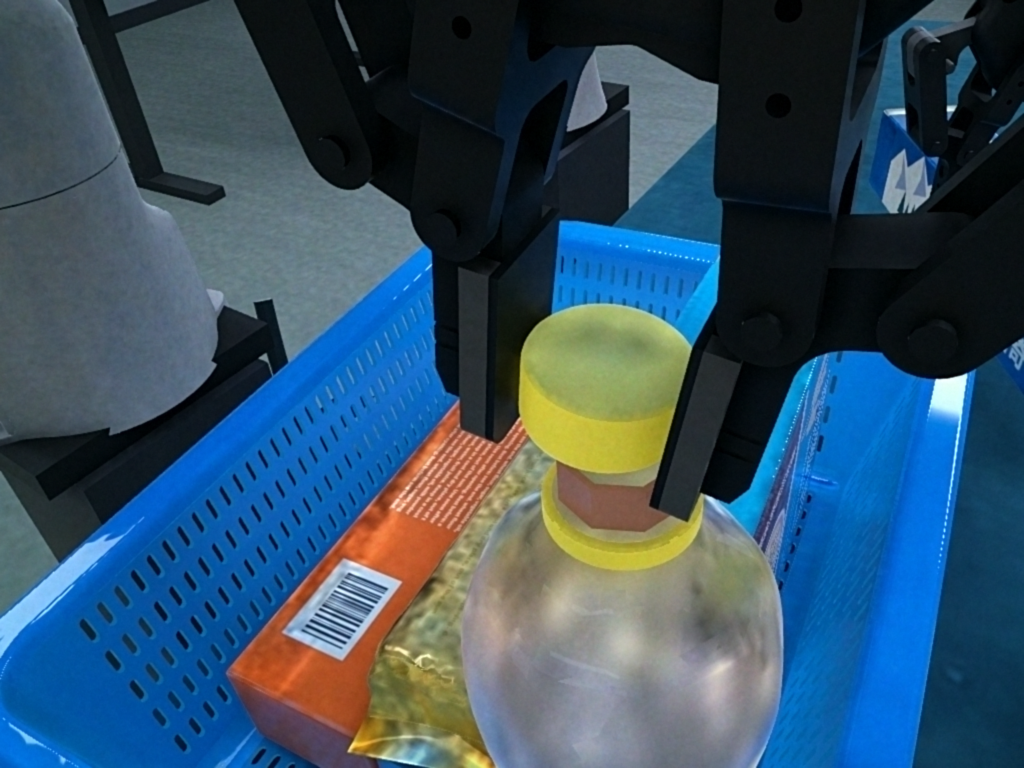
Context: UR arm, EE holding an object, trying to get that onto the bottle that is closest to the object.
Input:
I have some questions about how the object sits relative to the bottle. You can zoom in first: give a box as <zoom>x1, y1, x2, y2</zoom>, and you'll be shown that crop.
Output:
<zoom>430, 290, 760, 620</zoom>
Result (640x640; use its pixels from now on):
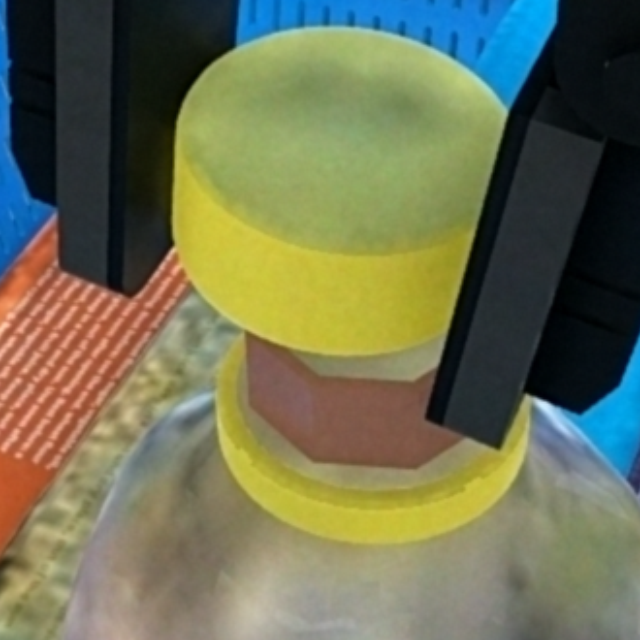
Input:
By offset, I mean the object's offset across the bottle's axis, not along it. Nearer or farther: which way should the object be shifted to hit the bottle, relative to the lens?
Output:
Nearer
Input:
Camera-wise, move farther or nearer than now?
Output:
Nearer
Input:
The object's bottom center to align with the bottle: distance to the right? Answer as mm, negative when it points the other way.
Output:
4
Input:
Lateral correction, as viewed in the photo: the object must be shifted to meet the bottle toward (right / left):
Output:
Right
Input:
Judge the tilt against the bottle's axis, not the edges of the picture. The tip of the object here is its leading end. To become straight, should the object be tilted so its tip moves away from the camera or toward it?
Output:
It should be tilted so its tip moves toward the camera.
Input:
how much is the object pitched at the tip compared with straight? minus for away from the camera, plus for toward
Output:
-4.8°
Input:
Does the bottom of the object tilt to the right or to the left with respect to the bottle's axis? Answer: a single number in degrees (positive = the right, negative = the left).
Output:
-6.1
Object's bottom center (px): (333, 238)
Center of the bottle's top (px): (372, 301)
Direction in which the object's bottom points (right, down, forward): [-0.02, 0.72, 0.69]
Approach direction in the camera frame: [0.07, 0.78, 0.62]
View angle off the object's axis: 44.8°
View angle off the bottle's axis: 47.2°
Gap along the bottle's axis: 6 mm
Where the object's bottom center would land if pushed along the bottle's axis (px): (333, 285)
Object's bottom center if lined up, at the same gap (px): (373, 254)
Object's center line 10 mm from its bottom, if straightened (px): (332, 151)
